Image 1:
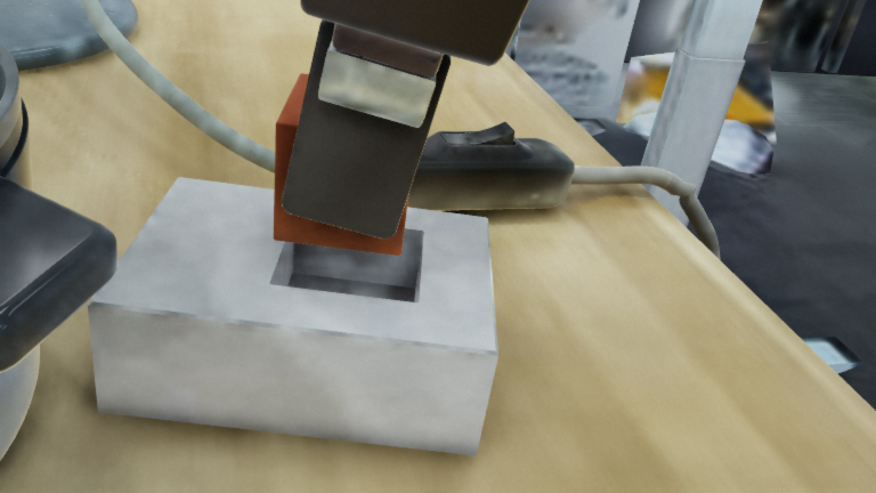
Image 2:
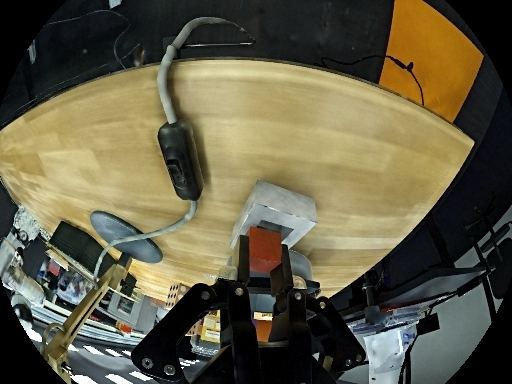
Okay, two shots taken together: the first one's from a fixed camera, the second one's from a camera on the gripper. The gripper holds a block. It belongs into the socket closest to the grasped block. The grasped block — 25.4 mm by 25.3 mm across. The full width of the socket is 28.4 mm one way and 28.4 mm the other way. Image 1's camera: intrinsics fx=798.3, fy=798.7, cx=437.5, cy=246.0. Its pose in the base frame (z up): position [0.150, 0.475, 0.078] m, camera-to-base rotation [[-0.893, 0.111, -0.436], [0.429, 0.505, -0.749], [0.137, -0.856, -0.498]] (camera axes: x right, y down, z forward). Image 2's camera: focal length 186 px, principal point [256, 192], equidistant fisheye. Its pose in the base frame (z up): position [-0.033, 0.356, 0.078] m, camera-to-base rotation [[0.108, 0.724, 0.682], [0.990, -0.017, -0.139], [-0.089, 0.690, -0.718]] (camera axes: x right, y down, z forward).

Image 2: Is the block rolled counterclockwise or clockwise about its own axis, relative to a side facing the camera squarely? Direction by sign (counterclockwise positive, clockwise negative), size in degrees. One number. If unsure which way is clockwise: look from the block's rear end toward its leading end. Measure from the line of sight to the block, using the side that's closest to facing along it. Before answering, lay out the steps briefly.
Across its leading end, its midline runs from [245, 233] to [274, 240]
Square to the camera, that would run from [244, 236] to [275, 237]
So it's rolled about 21° clockwise
Final answer: -21

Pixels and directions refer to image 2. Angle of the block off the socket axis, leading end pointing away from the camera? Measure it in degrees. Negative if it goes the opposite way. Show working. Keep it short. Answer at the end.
If it were straight, the block would be seen about 58° from end-on
It's seen about 59° from end-on
Its rear end leans 59 - 58 = 1° away from the camera, so its leading end points towards the camera
Final answer: -1

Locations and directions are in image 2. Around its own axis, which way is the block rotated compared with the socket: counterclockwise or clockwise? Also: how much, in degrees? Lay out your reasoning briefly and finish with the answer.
Across its leading end, its midline runs from [245, 233] to [274, 240]
Matched to the socket, that would run from [245, 233] to [274, 240]
So it's rolled about 0°
Final answer: 0 degrees

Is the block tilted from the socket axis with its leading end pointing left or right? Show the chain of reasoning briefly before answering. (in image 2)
Leading end at [260, 237]
20 mm back along its center line: [259, 259]
If it were straight, that would be at [258, 259]
The difference has a component of 1.1 px right
At about 1.34 px/mm, that's 1.1 / 1.34 = 0.8 mm
Its rear end leans asin(0.8 / 20) = 2° that way, so its leading end points left
Final answer: Left

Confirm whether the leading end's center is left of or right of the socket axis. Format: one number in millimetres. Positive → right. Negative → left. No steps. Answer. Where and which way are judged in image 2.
-8.4

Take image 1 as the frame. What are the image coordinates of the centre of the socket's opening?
[352, 255]

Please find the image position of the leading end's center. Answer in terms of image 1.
[345, 216]

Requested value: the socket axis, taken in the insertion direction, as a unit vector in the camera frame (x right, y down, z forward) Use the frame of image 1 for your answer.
[-0.14, 0.86, 0.50]

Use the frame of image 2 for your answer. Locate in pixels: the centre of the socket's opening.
[270, 233]

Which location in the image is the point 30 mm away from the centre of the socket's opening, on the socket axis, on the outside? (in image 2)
[269, 267]

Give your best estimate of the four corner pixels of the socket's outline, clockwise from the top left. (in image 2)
[261, 219], [294, 229], [278, 245], [249, 237]

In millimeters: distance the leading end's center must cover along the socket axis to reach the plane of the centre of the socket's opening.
4.4 mm

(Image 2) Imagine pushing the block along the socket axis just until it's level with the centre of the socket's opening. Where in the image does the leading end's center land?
[260, 232]

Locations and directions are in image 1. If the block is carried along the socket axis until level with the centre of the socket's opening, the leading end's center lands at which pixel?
[343, 234]

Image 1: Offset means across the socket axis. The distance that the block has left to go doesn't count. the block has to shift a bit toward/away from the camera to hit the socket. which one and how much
toward, 8.1 mm
